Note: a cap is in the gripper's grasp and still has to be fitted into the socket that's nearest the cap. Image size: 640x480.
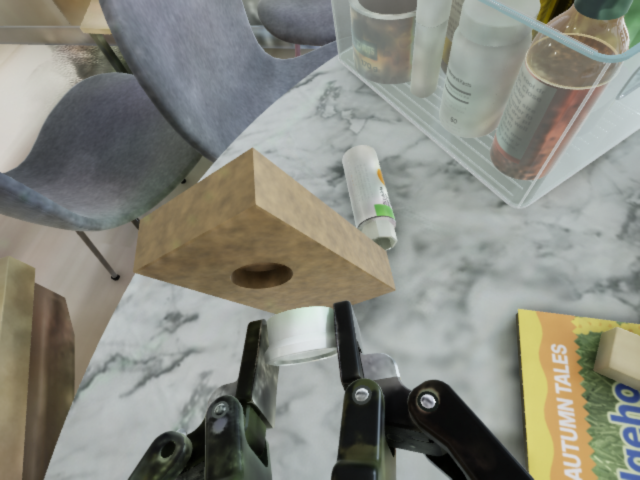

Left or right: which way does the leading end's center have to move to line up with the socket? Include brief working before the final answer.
Leading end at x=300, y=316, socket at x=262, y=276
Gap along the axis ≈ 27.7 mm
Pushed straight in, it lands at x=294, y=258
Its miss has a component of 33.5 px right
Scale that way ≈ 2.1 px/mm
Offset = 33.5 / 2.1 = 16.0 mm
=> Left
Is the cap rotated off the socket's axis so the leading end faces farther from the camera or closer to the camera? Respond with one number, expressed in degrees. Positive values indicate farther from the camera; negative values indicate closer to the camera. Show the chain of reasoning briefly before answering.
If it were straight, the cap would be seen about 72° from end-on
It's seen about 76° from end-on
Its back end leans 76 - 72 = 4° farther from the camera, so its leading end points closer to the camera
=> -4
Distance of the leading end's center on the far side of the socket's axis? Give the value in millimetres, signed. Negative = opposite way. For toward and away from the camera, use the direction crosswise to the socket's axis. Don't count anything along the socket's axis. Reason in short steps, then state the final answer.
Leading end at x=300, y=316, socket at x=262, y=276
Gap along the axis ≈ 27.7 mm
Pushed straight in, it lands at x=294, y=258
Its miss has a component of 14.7 px closer to the camera
Scale that way ≈ 0.9 px/mm
Offset = 14.7 / 0.9 = 16.3 mm
=> -16.3
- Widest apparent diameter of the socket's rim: 63 px
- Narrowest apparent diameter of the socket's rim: 26 px
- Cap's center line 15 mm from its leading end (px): x=306, y=352
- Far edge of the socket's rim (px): x=264, y=288
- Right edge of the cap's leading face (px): x=333, y=311
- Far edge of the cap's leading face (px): x=299, y=324
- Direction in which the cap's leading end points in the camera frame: [-0.17, -0.89, 0.42]
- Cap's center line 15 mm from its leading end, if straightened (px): x=304, y=352
